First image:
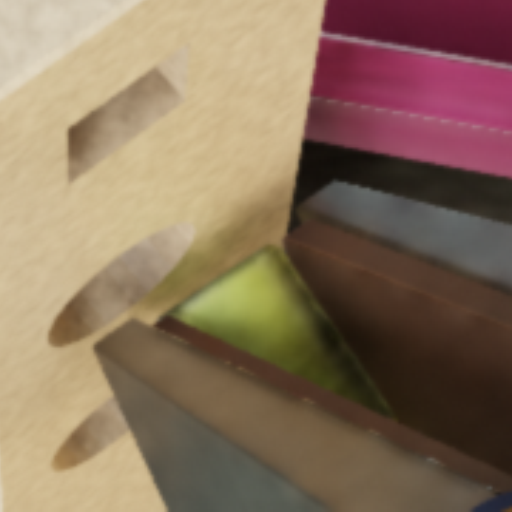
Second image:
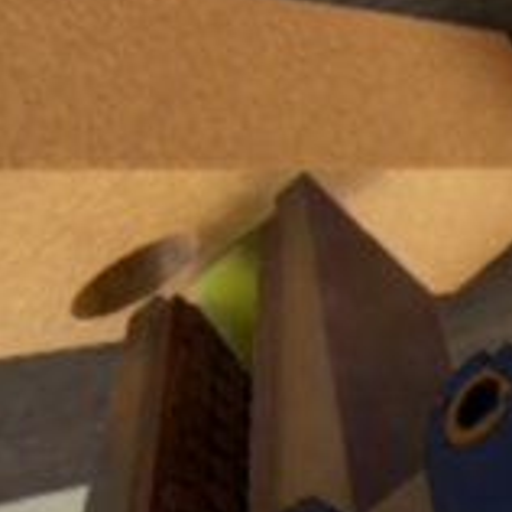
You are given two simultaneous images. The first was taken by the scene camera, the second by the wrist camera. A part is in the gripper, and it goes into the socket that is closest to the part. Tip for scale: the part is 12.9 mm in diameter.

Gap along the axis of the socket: 2.3 mm
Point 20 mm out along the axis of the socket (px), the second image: (222, 442)
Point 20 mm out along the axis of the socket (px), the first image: (276, 476)
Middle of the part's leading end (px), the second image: (232, 247)
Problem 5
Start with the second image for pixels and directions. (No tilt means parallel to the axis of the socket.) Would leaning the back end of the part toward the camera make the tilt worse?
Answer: No
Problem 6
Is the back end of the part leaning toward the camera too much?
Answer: No
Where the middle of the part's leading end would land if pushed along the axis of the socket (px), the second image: (222, 230)
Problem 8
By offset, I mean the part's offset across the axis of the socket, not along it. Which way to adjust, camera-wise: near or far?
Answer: Near.
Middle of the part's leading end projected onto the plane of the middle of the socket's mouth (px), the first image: (195, 259)
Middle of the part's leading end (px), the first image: (212, 279)
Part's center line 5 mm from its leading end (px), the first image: (245, 329)
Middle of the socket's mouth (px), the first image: (121, 285)
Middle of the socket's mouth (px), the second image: (135, 277)
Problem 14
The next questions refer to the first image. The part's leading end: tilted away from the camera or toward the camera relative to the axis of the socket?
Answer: Toward
